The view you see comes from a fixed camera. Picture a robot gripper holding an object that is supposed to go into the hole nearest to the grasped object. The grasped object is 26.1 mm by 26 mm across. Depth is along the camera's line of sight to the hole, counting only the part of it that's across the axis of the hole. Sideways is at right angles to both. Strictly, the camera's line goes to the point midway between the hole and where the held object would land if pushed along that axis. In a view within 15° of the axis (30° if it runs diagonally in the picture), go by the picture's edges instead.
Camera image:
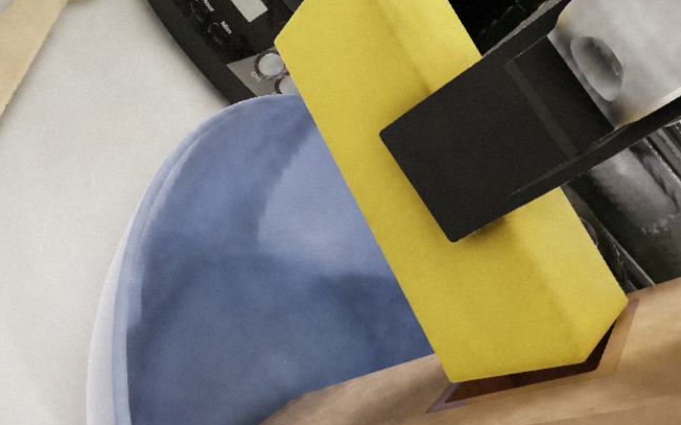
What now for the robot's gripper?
Roll the object 7 degrees counterclockwise, as seen from its tail end. Move the object 1.9 mm left. Then push it straight in.
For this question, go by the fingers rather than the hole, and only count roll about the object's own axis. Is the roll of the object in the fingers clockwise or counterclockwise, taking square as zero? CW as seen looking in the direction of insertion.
Clockwise
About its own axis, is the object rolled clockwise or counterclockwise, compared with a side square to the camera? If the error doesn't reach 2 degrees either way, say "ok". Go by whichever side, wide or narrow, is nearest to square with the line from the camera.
Clockwise
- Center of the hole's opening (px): [532, 355]
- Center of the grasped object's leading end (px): [538, 344]
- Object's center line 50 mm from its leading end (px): [413, 120]
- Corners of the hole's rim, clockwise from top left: [492, 345], [621, 307], [596, 370], [442, 403]
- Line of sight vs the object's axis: 74 degrees
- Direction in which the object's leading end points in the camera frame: [0.43, 0.89, -0.16]
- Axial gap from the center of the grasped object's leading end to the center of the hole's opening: 1.5 mm
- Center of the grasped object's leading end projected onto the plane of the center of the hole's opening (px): [543, 351]
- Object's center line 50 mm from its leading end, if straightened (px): [407, 124]
